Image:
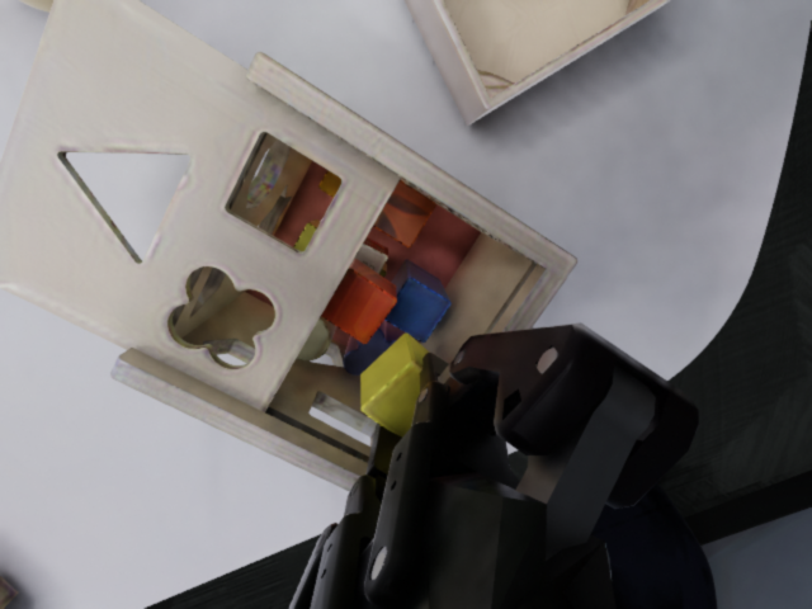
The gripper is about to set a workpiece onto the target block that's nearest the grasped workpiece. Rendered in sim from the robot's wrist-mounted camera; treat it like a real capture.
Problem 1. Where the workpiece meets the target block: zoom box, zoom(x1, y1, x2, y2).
zoom(280, 230, 500, 450)
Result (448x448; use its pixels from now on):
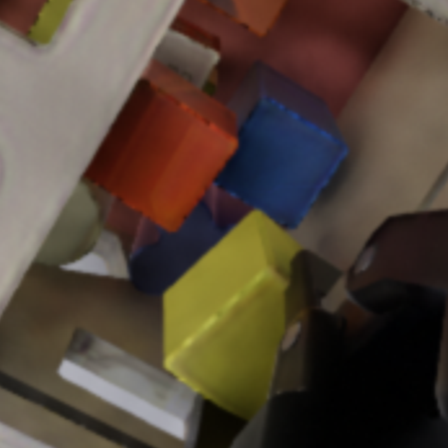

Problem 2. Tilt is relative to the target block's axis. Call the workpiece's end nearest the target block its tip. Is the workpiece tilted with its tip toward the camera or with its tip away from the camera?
It's tilted 4° with its tip toward the camera.

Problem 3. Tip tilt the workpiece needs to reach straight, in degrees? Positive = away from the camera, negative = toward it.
+4°

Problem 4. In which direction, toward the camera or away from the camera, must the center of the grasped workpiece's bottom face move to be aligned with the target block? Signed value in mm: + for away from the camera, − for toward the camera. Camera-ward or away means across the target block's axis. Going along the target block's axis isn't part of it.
-13.5

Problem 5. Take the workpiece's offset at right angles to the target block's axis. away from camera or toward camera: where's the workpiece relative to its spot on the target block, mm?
away from camera, 13.5 mm

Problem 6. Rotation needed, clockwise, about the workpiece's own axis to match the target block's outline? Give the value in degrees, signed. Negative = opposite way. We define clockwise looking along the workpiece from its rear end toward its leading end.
-13
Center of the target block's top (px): x=279, y=165
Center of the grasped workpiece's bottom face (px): x=255, y=290
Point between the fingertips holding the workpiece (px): x=288, y=346
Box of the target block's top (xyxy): [206, 93, 352, 232]
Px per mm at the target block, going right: 3.6
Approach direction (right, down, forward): [-0.03, -0.28, 0.96]
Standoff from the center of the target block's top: 49.7 mm
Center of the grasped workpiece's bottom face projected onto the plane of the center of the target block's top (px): x=250, y=214
